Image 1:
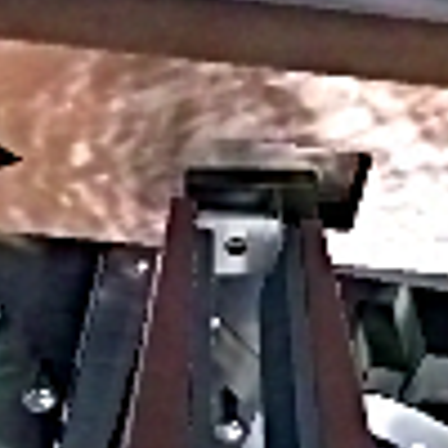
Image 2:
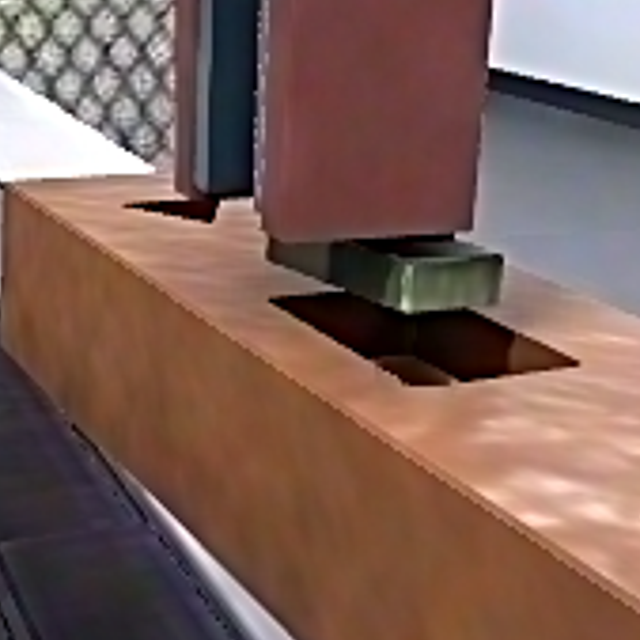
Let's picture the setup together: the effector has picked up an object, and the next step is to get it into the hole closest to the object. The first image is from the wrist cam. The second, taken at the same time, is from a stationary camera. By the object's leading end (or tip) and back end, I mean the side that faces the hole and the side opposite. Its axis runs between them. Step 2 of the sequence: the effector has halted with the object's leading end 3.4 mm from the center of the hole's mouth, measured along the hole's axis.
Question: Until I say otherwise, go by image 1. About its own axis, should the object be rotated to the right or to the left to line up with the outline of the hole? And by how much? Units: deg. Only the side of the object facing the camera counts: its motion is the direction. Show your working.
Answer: Across its leading end, its midline runs from (185,196) to (315,198)
Matched to the hole, that would run from (186,190) to (314,204)
So it's rolled about 7° to the left
=> 7 degrees right
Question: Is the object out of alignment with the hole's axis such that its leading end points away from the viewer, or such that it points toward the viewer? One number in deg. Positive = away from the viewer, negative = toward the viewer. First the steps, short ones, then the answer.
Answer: If it were straight, the object would be seen about 40° from end-on
It's seen about 37° from end-on
Its back end leans 40 - 37 = 3° toward the viewer, so its leading end points away from the viewer
=> 3
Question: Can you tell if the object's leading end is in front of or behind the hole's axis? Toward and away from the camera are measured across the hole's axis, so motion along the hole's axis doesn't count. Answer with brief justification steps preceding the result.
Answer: Image 1: leading end at (250,197), hole at (284,186)
Image 2: leading end at (378,280), hole at (415,329)
Let g be the gap along the axis, d the offset away from image 1's camera, and s the offset to the right in image 1
s ≈ -6.3 mm
In image 1 it looks 1.3 mm out along the axis: 0.64 g + 0.77 d + 0.02 s = 1.3
In image 2 it looks 4.7 mm out along the axis: 0.96 g - 0.22 d - 0.2 s = 4.7
Solving: g = 3.4 mm, d = -0.9 mm
=> In front
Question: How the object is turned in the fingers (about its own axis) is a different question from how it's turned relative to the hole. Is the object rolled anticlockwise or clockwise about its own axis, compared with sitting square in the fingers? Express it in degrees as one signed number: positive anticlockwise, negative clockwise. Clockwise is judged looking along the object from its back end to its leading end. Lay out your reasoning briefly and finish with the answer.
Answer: Across its leading end, its midline runs from (185,196) to (315,198)
Square in the fingers, that would run from (186,187) to (313,207)
So it's rolled about 11° anticlockwise
=> 11
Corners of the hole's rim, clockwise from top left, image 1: (212,137), (374,154), (351,232), (198,217)
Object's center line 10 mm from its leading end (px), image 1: (252,232)
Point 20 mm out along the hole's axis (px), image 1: (293,263)
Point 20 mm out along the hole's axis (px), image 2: (425,130)
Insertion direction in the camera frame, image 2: [-0.03, 0.99, 0.11]
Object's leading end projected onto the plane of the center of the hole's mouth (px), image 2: (376,312)
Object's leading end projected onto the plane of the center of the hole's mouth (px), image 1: (249,185)
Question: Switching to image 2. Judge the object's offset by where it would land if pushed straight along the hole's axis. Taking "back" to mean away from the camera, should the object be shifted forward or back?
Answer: forward
